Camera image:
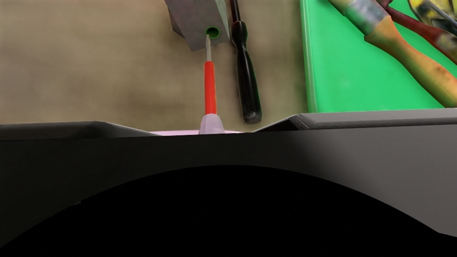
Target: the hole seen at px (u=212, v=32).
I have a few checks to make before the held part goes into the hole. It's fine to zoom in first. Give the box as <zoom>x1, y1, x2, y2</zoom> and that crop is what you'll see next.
<zoom>130, 0, 250, 120</zoom>
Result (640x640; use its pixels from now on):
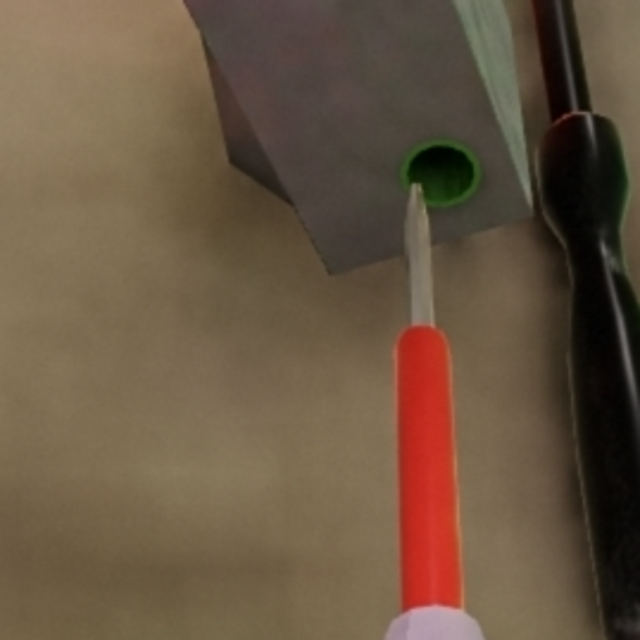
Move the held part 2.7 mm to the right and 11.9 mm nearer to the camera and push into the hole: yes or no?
No. That move goes the wrong way. Swing the held part's back end 2° further from the camera, pivoting on its leading end. Shift the held part 2.7 mm to the right and 11.9 mm further from the camera. Then slide it straight in.
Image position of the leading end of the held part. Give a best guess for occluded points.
(415, 187)
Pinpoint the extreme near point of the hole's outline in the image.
(439, 145)
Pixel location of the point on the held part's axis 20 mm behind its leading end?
(421, 328)
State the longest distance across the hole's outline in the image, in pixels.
67
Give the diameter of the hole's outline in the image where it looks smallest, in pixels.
55
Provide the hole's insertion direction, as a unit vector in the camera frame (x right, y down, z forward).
[-0.08, -0.83, 0.55]
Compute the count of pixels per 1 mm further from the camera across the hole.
7.7
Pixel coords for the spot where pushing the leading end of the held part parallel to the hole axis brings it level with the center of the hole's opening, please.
(408, 78)
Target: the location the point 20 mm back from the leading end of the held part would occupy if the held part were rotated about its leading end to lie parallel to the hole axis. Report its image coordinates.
(424, 335)
